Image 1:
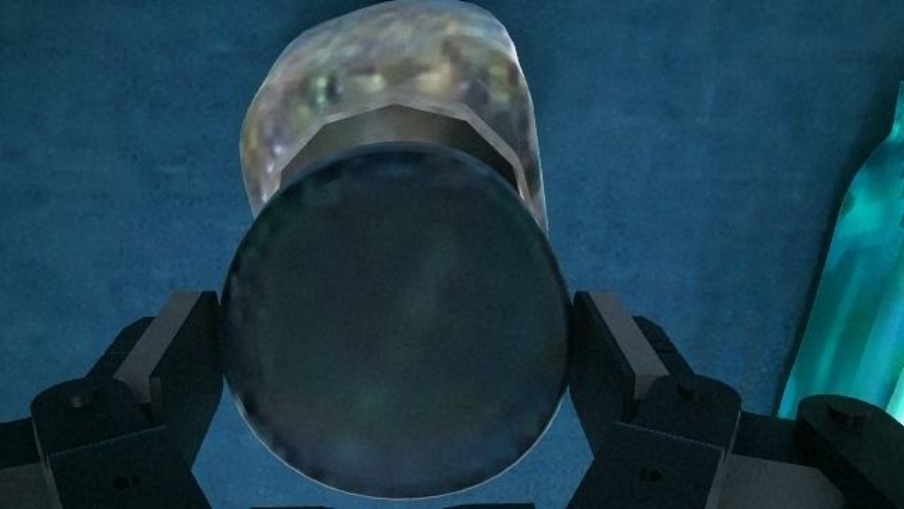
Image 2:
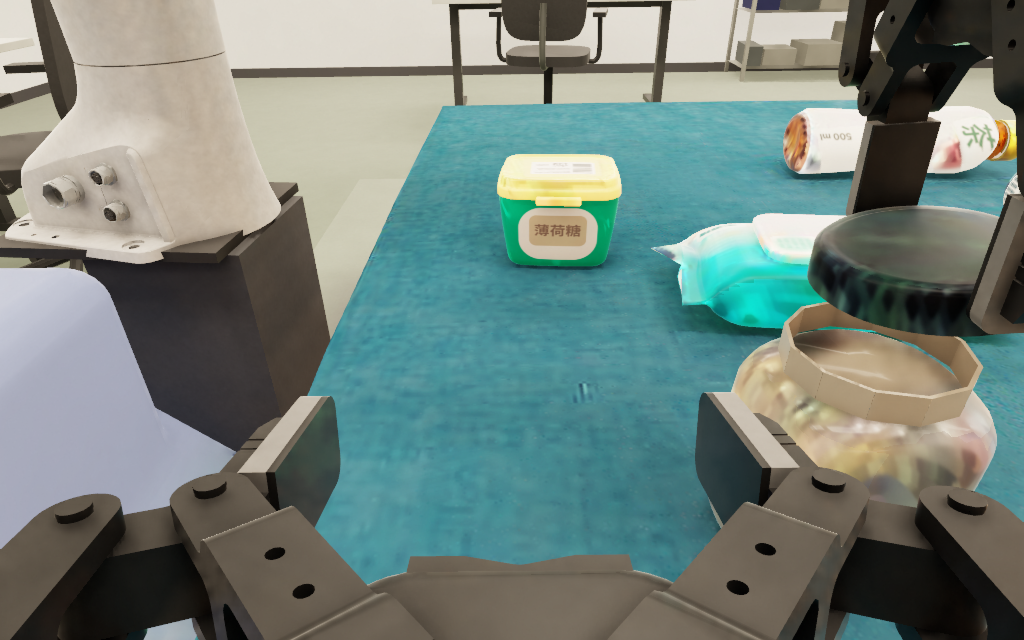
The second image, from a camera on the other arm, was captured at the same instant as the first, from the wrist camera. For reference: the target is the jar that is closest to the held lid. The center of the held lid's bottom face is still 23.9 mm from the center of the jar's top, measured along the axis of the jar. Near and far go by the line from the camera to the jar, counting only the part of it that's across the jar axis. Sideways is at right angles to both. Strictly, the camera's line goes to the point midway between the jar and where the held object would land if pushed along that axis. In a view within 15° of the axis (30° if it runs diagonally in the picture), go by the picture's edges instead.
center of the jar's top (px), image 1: [399, 237]
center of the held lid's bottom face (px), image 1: [401, 312]
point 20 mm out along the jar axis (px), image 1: [399, 273]
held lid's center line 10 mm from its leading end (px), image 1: [401, 332]
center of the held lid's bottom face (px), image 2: [919, 282]
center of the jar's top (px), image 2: [878, 343]
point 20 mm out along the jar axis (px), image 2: [895, 293]
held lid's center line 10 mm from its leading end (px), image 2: [926, 254]
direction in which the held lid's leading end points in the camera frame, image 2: [0.10, 0.85, 0.52]
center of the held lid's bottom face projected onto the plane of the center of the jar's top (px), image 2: [897, 342]
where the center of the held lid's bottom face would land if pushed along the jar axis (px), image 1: [401, 265]
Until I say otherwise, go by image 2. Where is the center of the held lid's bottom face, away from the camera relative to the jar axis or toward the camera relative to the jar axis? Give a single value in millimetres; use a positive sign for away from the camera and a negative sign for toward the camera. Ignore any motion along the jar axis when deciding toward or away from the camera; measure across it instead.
4.3
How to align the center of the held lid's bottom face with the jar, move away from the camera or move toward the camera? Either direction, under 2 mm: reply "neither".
toward
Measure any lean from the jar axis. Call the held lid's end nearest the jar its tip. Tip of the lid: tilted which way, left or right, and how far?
4° to the right
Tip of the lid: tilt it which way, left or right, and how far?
4° to the left
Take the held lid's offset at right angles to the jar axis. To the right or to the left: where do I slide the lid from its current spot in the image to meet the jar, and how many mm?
To the left, 5.2 mm
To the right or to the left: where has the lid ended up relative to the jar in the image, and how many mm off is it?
To the right, 5.2 mm
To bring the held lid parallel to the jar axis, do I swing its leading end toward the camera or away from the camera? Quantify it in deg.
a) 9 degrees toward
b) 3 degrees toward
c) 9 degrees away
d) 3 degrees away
b
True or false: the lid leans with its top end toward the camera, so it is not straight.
True
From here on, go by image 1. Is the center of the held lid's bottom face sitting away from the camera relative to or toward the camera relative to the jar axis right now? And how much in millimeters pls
6.7 mm away
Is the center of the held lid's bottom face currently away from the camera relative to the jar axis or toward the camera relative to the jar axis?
away
